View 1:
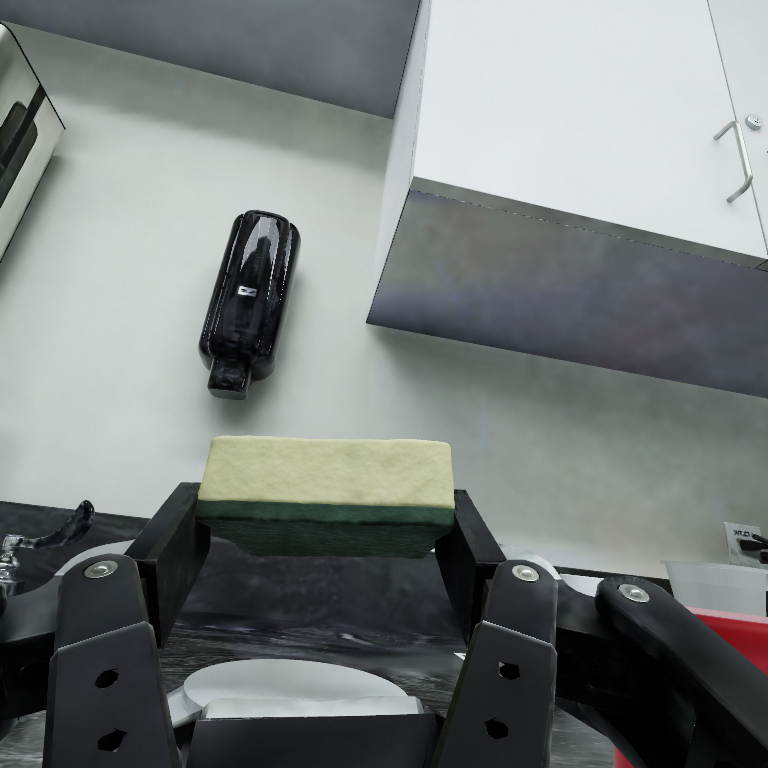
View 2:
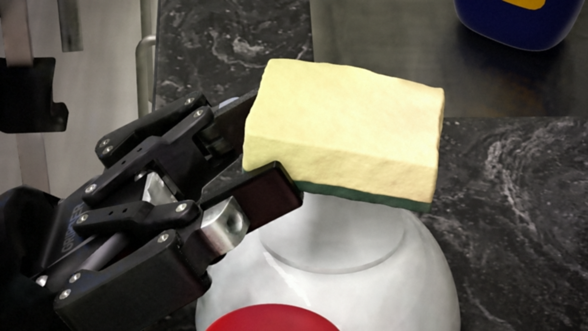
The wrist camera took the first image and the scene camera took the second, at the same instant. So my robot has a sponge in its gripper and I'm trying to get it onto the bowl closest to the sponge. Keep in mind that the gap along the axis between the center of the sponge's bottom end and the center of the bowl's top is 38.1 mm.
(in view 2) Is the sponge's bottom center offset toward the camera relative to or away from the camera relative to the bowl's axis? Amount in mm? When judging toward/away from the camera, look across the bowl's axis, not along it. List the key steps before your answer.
View 2: bottom at (342, 155), bowl at (330, 223)
View 1: bottom at (329, 546), bowl at (300, 686)
Let g be the gap along the axis, d the offset away from view 2's camera, and s the offset to the right in view 2
s ≈ 4.4 mm
In view 2 it looks 28.7 mm out along the axis: 0.79 g + 0.61 d = 28.7
In view 1 it looks 2.7 mm across the axis (right is positive): -1.0 d + 0.01 s = 2.7
Solving: g = 38.4 mm, d = -2.7 mm
Final answer: Toward, 2.7 mm

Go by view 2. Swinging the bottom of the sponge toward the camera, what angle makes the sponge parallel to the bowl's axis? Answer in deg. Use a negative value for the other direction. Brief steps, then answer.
Bottom at (342, 155)
20 mm back along its center line: (349, 114)
If it were straight, that would be at (344, 115)
The difference has a component of 1.9 px away from the camera
At about 1.36 px/mm, that's 1.9 / 1.36 = 1.4 mm
Its rear end leans asin(1.4 / 20) = 4° that way, so its bottom points toward the camera
Final answer: -4

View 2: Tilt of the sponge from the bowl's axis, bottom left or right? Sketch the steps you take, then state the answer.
Bottom at (342, 155)
20 mm back along its center line: (349, 114)
If it were straight, that would be at (344, 115)
The difference has a component of 5.6 px right
At about 2.42 px/mm, that's 5.6 / 2.42 = 2.3 mm
Its rear end leans asin(2.3 / 20) = 7° that way, so its bottom points left
Final answer: Left

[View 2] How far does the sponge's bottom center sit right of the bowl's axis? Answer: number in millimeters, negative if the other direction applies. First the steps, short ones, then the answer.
Bottom at (342, 155), bowl at (330, 223)
Gap along the axis ≈ 38.1 mm
Pushed straight on, it lands at (340, 227)
Its miss has a component of 10.1 px right
Scale that way ≈ 2.32 px/mm
Offset = 10.1 / 2.32 = 4.4 mm
Final answer: +4.4
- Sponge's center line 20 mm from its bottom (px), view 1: (333, 485)
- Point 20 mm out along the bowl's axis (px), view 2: (331, 186)
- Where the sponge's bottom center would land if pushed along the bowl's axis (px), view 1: (310, 683)
